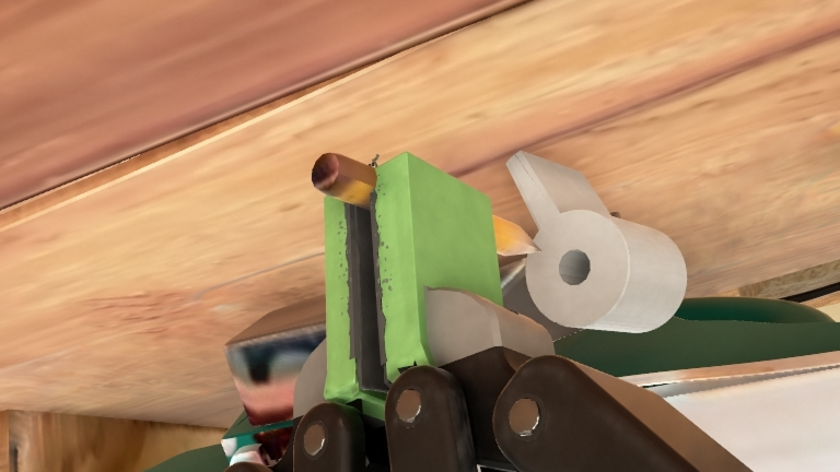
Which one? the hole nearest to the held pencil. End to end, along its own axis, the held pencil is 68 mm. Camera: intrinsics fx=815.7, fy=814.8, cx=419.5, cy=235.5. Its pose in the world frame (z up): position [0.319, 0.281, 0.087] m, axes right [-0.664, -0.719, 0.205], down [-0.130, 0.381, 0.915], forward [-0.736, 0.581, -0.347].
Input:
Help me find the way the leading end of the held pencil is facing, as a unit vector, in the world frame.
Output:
[-1.00, 0.06, 0.06]
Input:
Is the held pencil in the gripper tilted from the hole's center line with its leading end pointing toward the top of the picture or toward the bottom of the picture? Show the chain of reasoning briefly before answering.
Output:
Leading end at (541, 251)
50 mm back along its center line: (396, 197)
If it were straight, that would be at (386, 218)
The difference has a component of 22.7 px toward the top of the picture
At about 5.6 px/mm, that's 22.7 / 5.6 = 4.1 mm
Its back end leans asin(4.1 / 50) = 5° that way, so its leading end points toward the bottom of the picture
Answer: Down
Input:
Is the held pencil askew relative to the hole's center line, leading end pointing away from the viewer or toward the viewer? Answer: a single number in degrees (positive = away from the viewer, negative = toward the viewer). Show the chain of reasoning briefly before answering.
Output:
Leading end at (541, 251)
50 mm back along its center line: (396, 197)
If it were straight, that would be at (386, 218)
The difference has a component of 4.5 px toward the viewer
At about 3.97 px/mm, that's 4.5 / 3.97 = 1.1 mm
Its back end leans asin(1.1 / 50) = 1° that way, so its leading end points away from the viewer
Answer: +1
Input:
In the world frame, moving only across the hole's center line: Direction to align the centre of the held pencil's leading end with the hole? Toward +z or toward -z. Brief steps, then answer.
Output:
Move toward the bottom of the picture ≈ 2.2 mm, along [0.00, 0.52, 0.85]
Move away from the viewer ≈ -0.2 mm, along [0.00, 0.85, -0.52]
z: 2.2 × 0.85 + -0.2 × -0.52 = 2.0 mm
Answer: +z
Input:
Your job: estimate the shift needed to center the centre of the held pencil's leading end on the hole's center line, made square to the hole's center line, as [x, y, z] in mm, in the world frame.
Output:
[0.0, 0.9, 2.0]
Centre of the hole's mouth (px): (574, 267)
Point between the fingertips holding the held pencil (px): (400, 194)
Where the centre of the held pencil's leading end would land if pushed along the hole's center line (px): (575, 258)
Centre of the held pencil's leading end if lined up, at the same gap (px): (540, 260)
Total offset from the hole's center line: 2.2 mm
